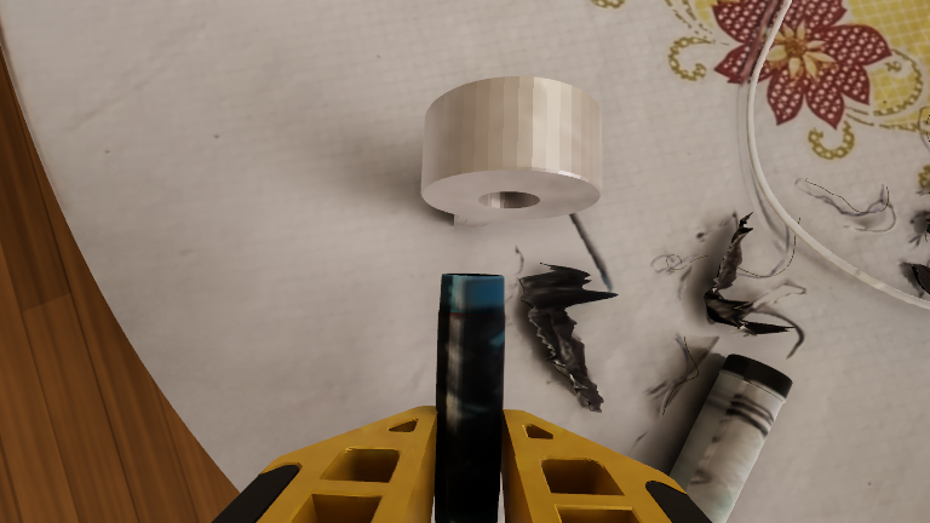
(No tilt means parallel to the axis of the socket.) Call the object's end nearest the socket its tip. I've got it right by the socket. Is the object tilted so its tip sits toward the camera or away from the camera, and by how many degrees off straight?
Tip toward the camera, 7°
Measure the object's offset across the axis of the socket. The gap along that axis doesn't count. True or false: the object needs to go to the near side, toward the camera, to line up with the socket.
False
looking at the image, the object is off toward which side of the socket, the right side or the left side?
the left side
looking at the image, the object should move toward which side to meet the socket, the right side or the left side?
the right side
